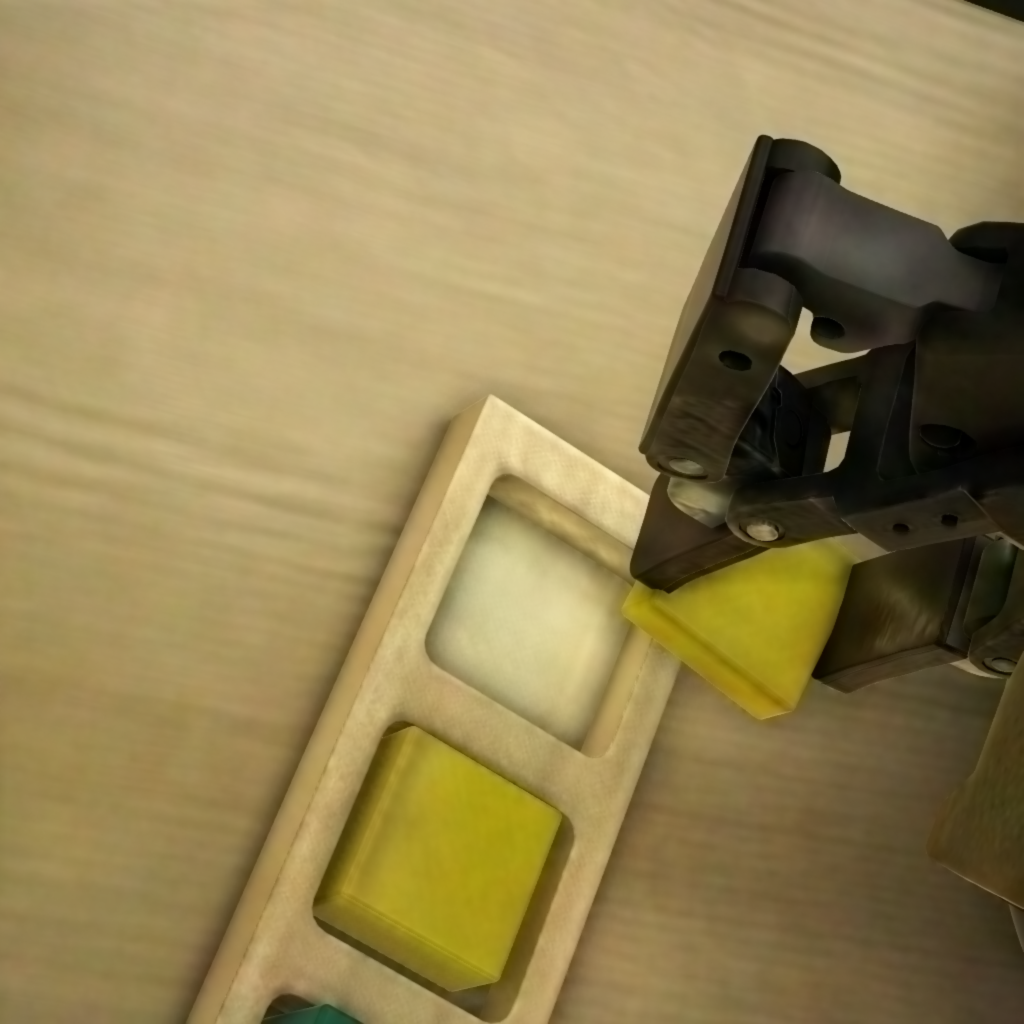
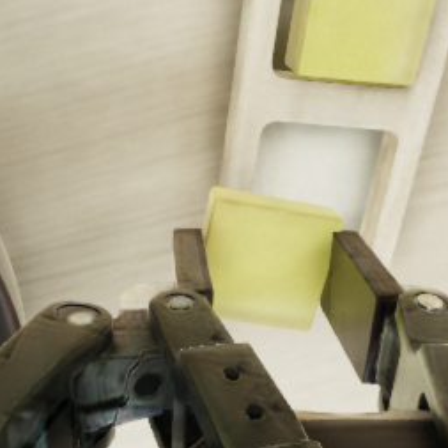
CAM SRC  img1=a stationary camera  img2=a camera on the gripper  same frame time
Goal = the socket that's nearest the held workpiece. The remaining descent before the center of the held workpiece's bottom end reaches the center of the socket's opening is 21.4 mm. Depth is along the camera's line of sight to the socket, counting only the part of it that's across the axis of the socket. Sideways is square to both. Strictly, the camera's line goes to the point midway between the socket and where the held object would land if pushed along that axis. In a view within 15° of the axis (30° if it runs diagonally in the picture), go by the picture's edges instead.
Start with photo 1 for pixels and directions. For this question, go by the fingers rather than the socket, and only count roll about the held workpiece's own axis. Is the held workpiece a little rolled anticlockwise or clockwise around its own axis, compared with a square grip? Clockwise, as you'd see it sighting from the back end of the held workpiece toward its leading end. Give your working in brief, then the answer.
Across its leading end, its midline runs from (656, 538) to (795, 648)
Square in the fingers, that would run from (650, 552) to (800, 634)
So it's rolled about 10° clockwise
Answer: Clockwise

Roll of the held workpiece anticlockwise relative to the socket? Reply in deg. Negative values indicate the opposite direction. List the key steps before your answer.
Across its leading end, its midline runs from (656, 538) to (795, 648)
Matched to the socket, that would run from (652, 545) to (798, 640)
So it's rolled about 6° clockwise
Answer: -6

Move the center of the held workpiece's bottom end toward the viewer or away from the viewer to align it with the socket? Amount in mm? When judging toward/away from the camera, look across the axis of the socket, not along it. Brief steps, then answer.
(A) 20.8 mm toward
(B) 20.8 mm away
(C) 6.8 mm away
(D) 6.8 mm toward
Photo 1: leading end at (726, 593), socket at (551, 614)
Photo 2: leading end at (258, 252), socket at (318, 192)
Let g be the gap along the axis, d the offset away from photo 1's camera, and s the offset downward in photo 1
s ≈ 8.5 mm
In photo 1 it looks 29.0 mm out along the axis: 0.54 g + 0.84 d - 0.01 s = 29.0
In photo 2 it looks -21.6 mm across the axis (right is positive): -0.99 d - 0.12 s = -21.6
Solving: g = 21.5 mm, d = 20.8 mm
Answer: A

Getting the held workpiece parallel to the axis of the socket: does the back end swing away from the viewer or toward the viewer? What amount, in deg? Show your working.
If it were straight, the held workpiece would be seen about 36° from end-on
It's seen about 36° from end-on
Its back end leans 36 - 36 = 0°
Answer: 0 degrees

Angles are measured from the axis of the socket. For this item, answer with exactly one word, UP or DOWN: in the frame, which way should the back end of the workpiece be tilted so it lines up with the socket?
UP
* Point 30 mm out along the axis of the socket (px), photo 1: (641, 574)
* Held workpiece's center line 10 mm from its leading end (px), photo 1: (759, 582)
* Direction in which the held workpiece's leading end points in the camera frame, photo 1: [-0.49, 0.22, 0.85]
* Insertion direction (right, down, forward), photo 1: [-0.48, 0.25, 0.84]
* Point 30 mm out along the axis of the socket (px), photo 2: (349, 234)
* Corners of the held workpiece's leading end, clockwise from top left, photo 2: (211, 184), (334, 206), (300, 313), (185, 295)
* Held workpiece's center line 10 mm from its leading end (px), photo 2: (264, 268)
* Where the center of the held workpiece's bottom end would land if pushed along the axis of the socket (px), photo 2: (245, 220)
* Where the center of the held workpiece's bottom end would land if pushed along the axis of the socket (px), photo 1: (660, 620)
